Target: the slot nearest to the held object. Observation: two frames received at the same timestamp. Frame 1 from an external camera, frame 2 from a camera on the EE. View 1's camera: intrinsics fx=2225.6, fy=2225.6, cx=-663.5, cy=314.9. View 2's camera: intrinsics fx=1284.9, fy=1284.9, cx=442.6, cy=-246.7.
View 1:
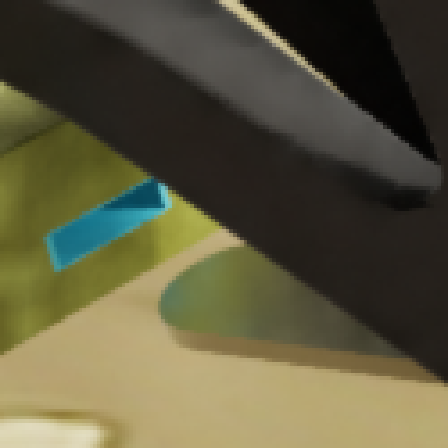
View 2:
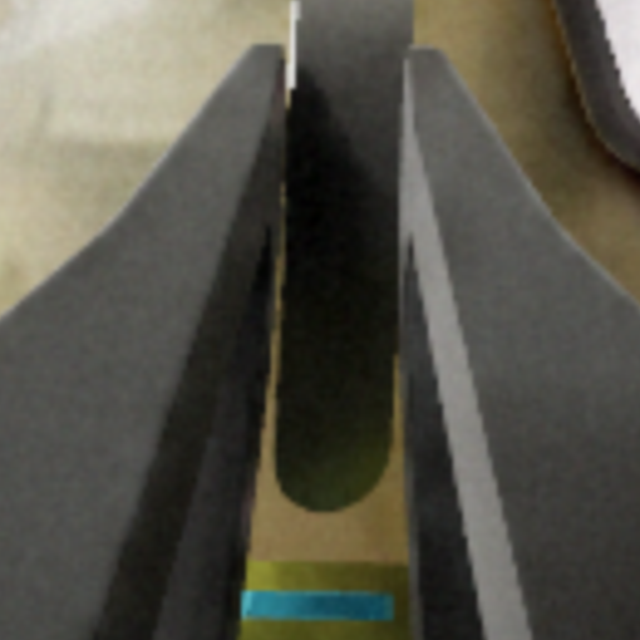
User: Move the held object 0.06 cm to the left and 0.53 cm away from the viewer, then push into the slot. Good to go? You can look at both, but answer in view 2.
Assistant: Not yet. That move goes the wrong way. Tilt the held object's tail end 4 degrees toward the viewer, pivoting on its leading end. Turn it 14 degrees clockwise, as seen from its tail end. Shift the held object 0.06 cm to the left and 0.53 cm toward the viewer. Then guide it straight in.
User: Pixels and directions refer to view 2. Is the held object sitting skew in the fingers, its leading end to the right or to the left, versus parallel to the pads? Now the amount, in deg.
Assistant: 1 degree left
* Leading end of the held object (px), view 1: [177, 289]
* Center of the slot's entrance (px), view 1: [109, 221]
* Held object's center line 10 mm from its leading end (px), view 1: [292, 301]
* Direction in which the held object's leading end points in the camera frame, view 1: [-0.47, -0.10, 0.88]
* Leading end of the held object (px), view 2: [328, 506]
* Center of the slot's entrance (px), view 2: [317, 605]
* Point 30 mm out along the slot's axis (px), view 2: [333, 273]
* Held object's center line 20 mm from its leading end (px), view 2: [339, 285]
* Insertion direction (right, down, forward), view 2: [-0.06, 0.99, 0.11]
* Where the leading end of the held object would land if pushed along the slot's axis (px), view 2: [326, 560]
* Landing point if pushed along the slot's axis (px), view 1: [123, 288]
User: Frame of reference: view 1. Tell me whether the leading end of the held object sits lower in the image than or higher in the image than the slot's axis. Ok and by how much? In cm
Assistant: 0.51 cm lower
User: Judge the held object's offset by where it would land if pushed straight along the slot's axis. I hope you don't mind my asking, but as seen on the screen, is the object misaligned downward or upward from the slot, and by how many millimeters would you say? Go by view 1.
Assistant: Downward, 5.1 mm
